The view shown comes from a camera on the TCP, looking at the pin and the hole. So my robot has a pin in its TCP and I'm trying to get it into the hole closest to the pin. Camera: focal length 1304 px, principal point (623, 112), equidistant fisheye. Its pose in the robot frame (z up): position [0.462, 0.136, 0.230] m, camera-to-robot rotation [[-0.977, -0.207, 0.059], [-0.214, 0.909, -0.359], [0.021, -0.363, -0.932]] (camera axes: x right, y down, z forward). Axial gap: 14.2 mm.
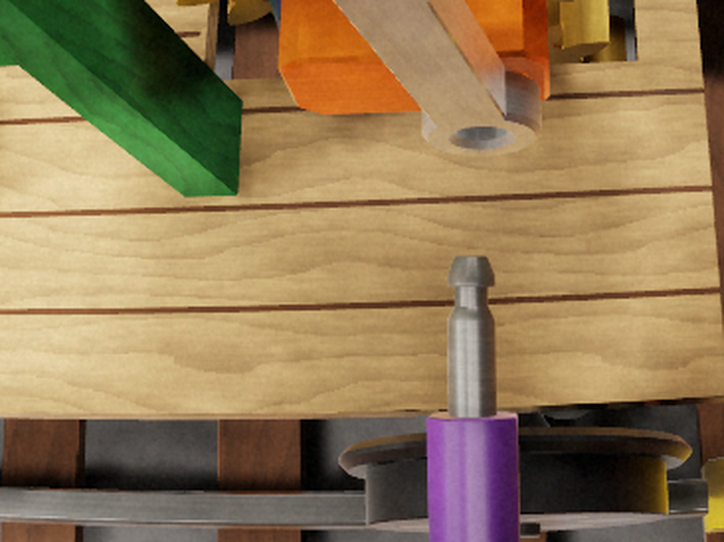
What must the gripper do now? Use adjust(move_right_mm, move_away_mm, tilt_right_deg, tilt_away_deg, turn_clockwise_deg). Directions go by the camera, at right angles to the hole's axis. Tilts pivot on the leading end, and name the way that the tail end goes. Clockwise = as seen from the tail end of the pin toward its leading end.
adjust(1.7, -3.5, 1, -13, 0)

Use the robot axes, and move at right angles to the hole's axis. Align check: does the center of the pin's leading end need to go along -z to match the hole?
no

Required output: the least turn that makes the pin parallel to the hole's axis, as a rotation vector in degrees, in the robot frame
[13, 4, 2]

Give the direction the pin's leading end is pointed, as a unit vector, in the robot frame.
[0.23, -0.94, 0.24]

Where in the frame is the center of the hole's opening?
(481, 137)

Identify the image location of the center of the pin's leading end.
(470, 256)

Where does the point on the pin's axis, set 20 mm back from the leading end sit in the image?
(472, 417)

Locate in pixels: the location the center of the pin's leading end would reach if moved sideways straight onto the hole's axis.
(484, 248)

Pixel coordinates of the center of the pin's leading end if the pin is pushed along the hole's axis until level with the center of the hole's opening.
(468, 147)
